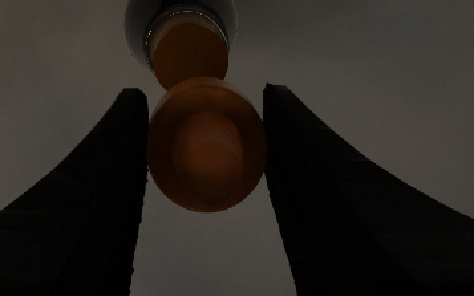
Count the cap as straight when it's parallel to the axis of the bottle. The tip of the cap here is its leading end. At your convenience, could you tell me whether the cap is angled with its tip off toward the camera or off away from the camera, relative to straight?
Away

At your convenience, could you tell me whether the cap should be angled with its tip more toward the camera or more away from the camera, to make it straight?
Toward

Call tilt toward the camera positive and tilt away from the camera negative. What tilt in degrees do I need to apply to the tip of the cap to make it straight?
+15°

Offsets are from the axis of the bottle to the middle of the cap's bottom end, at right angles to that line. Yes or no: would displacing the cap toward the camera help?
Yes

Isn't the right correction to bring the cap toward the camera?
Yes

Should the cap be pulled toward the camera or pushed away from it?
pulled
